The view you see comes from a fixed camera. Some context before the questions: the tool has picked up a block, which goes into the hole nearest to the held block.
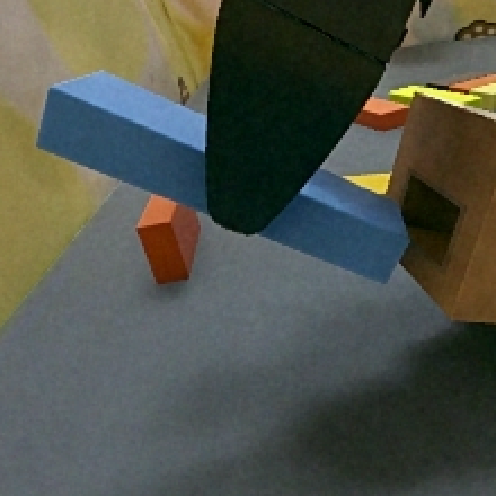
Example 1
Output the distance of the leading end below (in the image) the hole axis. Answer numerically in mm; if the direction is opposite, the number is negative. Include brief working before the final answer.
Leading end at (392, 241), hole at (425, 217)
Gap along the axis ≈ 6.3 mm
Pushed straight in, it lands at (412, 243)
Its miss has a component of 28.0 px down in the image
Scale that way ≈ 3.67 px/mm
Offset = 28.0 / 3.67 = 7.6 mm
Answer: 7.6

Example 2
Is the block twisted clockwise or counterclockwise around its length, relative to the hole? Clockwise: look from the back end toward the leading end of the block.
Clockwise

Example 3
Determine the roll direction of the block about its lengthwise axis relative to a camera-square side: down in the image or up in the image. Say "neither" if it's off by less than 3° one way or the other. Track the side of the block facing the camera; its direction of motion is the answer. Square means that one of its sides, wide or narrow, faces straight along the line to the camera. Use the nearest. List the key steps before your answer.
Across its leading end, its midline runs from (381, 262) to (404, 219)
Square to the camera, that would run from (382, 264) to (402, 217)
So it's rolled about 19° down in the image
Answer: Down

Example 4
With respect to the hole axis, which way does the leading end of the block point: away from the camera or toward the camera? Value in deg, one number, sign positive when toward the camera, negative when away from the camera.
10

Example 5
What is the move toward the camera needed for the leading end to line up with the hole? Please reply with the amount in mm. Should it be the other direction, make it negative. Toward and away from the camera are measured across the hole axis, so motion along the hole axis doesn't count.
4.9

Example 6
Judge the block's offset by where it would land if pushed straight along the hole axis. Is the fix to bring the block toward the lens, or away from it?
Toward the lens, 4.9 mm.

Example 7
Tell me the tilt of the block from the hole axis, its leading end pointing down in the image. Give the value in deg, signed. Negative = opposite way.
14

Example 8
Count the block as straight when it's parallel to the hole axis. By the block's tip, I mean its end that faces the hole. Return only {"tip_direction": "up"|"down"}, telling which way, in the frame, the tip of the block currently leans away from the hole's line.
{"tip_direction": "down"}
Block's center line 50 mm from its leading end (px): (212, 165)
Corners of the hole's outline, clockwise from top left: (411, 173), (461, 208), (441, 267), (396, 224)
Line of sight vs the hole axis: 61°
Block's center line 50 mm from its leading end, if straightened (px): (200, 215)
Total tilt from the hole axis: 18°
